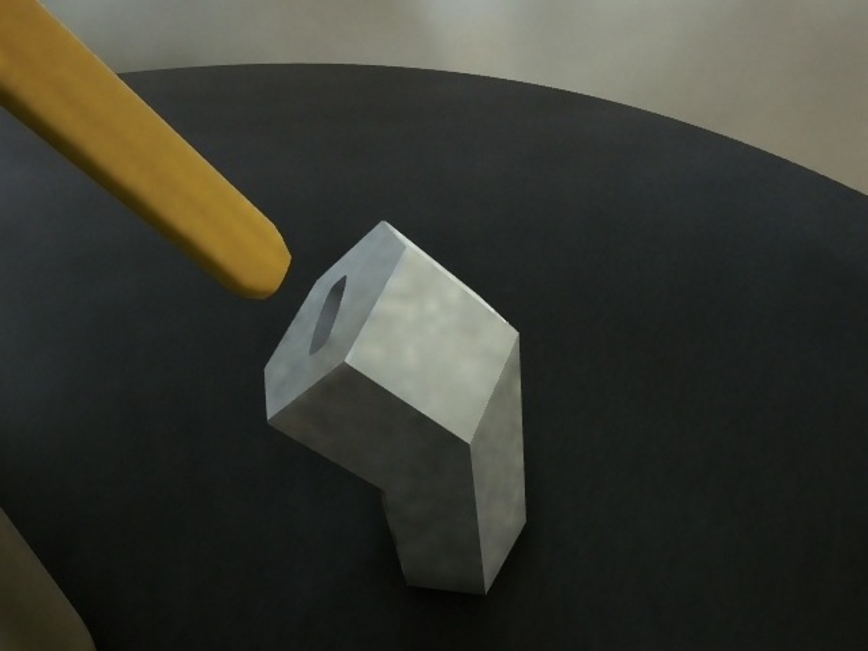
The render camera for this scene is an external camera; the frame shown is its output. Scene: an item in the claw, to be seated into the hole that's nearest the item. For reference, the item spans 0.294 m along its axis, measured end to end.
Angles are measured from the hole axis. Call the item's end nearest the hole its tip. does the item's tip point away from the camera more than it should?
yes

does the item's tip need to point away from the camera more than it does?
no

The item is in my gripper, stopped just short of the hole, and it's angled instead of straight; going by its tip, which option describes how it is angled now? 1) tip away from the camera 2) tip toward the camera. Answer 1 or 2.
1

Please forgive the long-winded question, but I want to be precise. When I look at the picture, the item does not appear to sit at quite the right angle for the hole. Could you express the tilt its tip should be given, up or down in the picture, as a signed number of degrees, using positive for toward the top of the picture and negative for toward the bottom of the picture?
+5°
